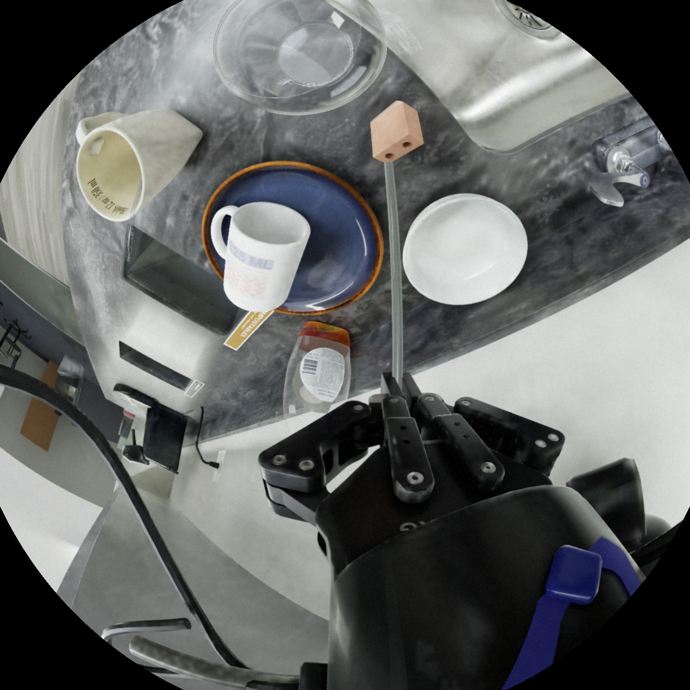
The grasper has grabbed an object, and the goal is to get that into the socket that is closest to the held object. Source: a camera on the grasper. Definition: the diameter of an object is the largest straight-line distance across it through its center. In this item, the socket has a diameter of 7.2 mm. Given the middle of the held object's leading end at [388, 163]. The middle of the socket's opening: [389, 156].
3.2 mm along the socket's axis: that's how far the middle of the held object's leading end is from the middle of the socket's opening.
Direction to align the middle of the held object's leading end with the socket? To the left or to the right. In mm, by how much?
right, 1.6 mm
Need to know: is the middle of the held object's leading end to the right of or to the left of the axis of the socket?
left
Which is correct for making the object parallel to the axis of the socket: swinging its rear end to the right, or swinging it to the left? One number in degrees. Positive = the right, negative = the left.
-0.3
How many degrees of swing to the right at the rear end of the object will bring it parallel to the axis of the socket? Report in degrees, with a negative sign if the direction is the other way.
-0.3
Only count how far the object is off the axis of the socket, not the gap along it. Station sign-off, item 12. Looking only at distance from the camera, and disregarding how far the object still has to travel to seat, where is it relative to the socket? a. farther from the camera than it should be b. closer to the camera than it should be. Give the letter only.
a
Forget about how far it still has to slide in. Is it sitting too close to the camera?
No
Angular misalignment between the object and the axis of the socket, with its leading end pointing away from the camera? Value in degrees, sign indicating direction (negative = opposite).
4.9
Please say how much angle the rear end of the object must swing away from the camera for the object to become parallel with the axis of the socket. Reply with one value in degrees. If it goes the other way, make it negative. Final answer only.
4.9
